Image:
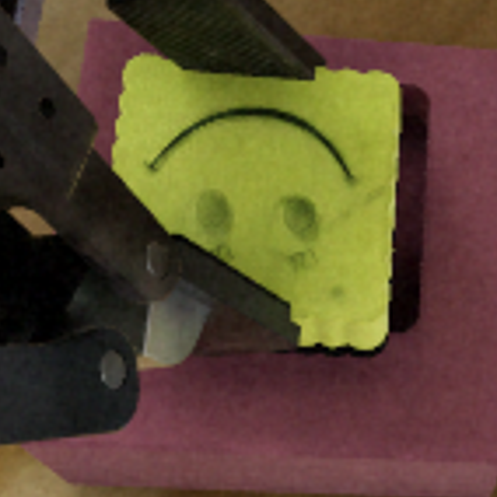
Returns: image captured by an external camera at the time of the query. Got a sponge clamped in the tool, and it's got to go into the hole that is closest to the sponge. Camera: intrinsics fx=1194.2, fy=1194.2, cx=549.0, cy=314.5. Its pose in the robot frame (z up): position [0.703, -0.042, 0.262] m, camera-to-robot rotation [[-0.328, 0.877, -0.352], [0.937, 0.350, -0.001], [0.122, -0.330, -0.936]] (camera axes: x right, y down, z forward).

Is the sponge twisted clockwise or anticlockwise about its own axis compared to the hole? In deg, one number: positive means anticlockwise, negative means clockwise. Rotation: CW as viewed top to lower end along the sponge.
0
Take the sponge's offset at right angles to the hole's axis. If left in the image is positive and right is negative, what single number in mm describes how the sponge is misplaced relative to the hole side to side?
+5.5 mm
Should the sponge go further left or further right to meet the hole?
right
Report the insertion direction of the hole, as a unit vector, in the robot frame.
[0.00, 0.00, -1.00]
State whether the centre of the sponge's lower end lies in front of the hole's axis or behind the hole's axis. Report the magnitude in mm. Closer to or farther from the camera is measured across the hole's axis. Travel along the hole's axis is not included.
In front, 8.4 mm
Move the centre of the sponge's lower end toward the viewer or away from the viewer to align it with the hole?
Away
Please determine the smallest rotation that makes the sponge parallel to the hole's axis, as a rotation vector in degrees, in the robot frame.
[0, -1, 0]
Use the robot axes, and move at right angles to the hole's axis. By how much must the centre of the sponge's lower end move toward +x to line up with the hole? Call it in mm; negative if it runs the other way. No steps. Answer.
-10.1
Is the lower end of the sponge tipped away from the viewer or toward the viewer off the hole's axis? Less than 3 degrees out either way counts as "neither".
neither
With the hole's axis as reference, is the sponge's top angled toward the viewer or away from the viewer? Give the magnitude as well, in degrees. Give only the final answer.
0 degrees
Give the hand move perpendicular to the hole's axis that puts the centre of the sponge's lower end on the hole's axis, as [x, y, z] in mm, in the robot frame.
[-10.1, -0.3, 0.0]
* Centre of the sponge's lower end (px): [264, 231]
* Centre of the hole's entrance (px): [286, 196]
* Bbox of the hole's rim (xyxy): [125, 65, 431, 335]
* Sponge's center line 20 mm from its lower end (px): [253, 188]
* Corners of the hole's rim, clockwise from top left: [160, 65], [431, 85], [418, 335], [125, 319]
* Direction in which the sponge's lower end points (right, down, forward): [-0.12, 0.32, 0.94]
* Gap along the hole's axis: 4.5 mm
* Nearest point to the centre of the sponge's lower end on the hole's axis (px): [284, 187]
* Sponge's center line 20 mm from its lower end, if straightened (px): [253, 187]
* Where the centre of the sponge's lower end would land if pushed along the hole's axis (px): [266, 239]
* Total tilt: 1 degree
